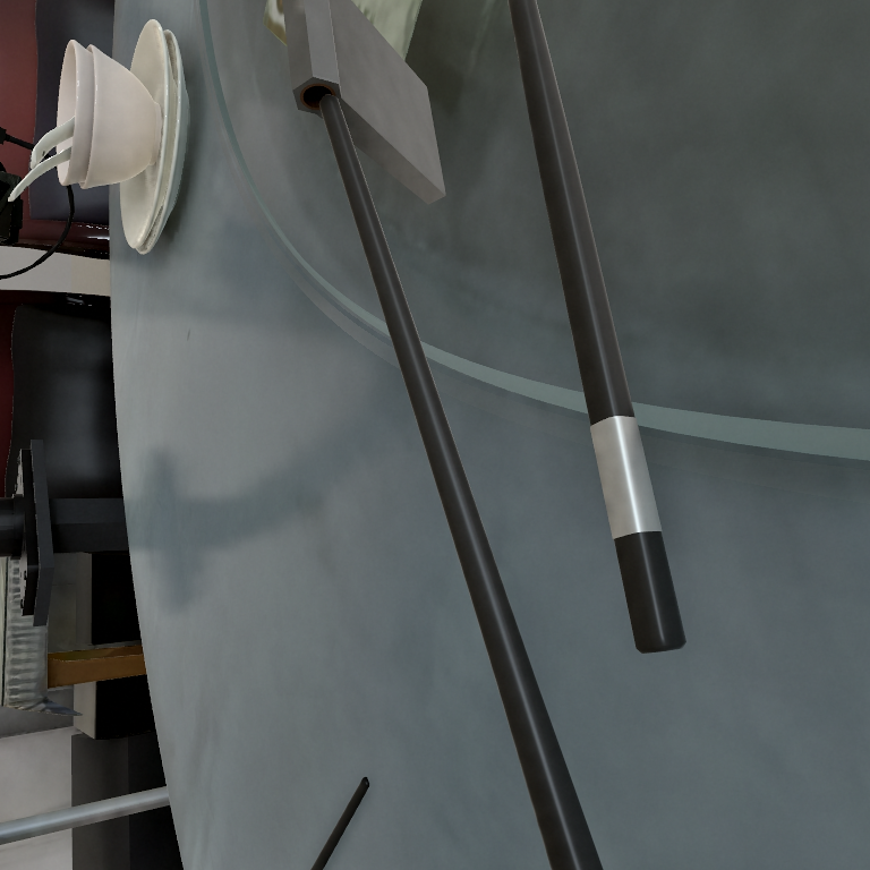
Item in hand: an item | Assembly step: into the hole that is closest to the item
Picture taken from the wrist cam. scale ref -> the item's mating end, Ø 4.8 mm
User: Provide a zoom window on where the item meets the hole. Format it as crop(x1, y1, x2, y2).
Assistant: crop(230, 40, 400, 210)
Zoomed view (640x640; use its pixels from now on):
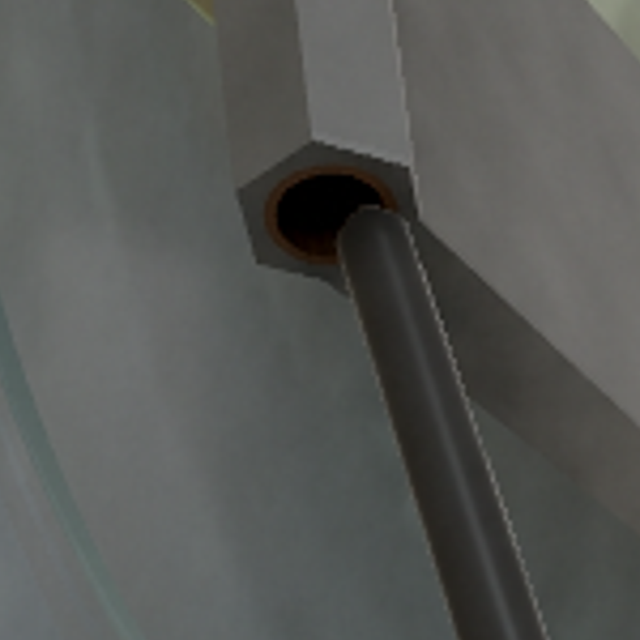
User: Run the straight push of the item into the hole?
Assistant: No. Swing the item's back end 9° left, pivoting on its leading end. Move the item 2 mm left. Then guide it straight in.
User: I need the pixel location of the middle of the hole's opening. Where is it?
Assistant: (331, 216)
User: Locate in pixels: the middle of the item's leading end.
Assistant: (368, 226)
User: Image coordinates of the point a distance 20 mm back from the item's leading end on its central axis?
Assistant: (456, 497)
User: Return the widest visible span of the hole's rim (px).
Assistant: 111 px
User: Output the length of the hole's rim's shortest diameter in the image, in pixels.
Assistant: 83 px
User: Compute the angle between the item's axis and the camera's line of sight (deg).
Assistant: 46°
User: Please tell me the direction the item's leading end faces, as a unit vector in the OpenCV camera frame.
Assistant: [-0.29, -0.91, 0.30]
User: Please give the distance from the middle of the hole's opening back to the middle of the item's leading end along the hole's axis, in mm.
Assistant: 1 mm
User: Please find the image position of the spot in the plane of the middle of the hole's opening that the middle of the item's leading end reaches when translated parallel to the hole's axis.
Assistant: (366, 211)
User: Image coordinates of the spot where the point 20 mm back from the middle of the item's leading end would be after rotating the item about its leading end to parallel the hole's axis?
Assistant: (404, 513)
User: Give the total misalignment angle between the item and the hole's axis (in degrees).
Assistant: 9°
